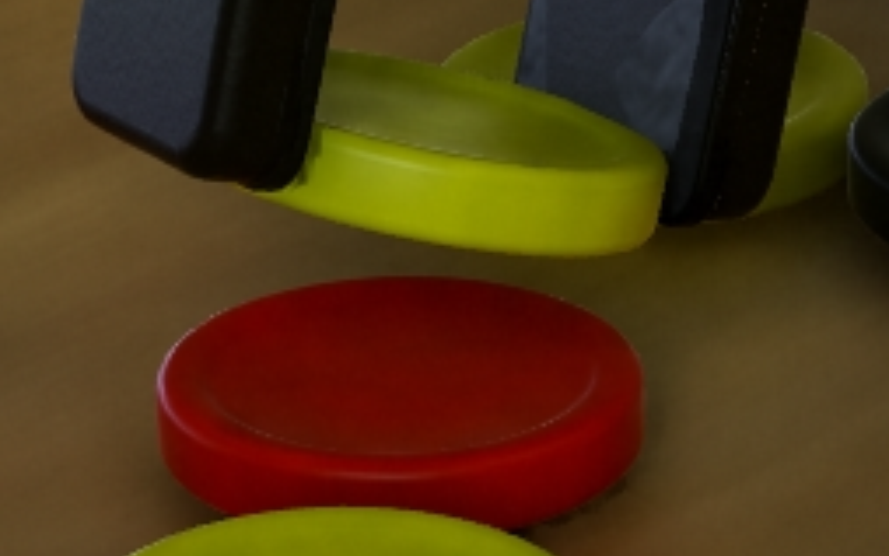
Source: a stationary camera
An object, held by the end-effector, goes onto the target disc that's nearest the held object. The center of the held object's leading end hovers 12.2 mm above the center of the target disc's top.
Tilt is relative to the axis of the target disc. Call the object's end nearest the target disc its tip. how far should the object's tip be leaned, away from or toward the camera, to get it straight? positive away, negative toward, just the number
+10.3°
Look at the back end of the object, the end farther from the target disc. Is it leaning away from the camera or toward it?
Away
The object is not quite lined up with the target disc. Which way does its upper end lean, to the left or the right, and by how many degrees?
To the right, 12.8°
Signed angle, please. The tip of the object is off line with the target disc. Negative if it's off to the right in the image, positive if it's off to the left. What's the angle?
12.8°
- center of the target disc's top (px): [399, 365]
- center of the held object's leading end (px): [409, 190]
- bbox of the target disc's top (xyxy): [157, 271, 641, 467]
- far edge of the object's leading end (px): [398, 139]
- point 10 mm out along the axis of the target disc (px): [395, 223]
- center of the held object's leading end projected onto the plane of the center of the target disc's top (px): [413, 363]
